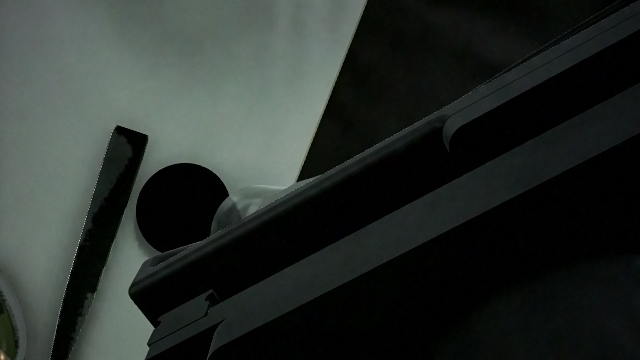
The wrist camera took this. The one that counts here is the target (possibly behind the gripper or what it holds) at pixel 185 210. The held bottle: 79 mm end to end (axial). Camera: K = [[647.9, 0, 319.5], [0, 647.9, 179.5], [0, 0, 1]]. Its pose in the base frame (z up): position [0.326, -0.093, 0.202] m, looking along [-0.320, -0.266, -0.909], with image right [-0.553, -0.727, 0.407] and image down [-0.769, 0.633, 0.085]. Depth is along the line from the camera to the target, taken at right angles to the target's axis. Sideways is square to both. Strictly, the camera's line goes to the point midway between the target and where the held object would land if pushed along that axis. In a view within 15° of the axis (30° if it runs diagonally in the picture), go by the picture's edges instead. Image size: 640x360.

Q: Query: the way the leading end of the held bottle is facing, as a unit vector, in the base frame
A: [0.01, 0.10, -1.00]
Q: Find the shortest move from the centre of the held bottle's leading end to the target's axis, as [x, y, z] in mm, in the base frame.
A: [16.5, 11.5, 0.0]
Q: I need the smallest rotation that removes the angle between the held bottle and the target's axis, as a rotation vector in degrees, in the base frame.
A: [-6, 0, 0]
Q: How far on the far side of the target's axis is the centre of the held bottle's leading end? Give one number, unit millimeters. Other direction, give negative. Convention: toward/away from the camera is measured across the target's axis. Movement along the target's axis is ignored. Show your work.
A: Leading end at x=257, y=233, target at x=185, y=210
Gap along the axis ≈ 20.5 mm
Pushed straight on, it lands at x=238, y=224
Its miss has a component of 53.8 px further from the camera
Scale that way ≈ 2.75 px/mm
Offset = 53.8 / 2.75 = 19.6 mm
=> 19.6
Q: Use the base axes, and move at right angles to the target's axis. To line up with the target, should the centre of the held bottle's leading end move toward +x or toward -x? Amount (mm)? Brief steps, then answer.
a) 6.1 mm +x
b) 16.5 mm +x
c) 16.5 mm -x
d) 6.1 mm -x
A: Move toward the bottom of the picture ≈ 4.5 mm, along [-0.37, 0.93, 0.00]
Move further from the camera ≈ -19.5 mm, along [-0.93, -0.37, 0.00]
x: 4.5 × -0.37 + -19.5 × -0.93 = 16.5 mm
=> b
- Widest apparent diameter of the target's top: 97 px
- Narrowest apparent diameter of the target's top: 92 px
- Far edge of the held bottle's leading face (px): x=295, y=254
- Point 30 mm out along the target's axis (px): x=206, y=223
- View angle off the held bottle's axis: 24°
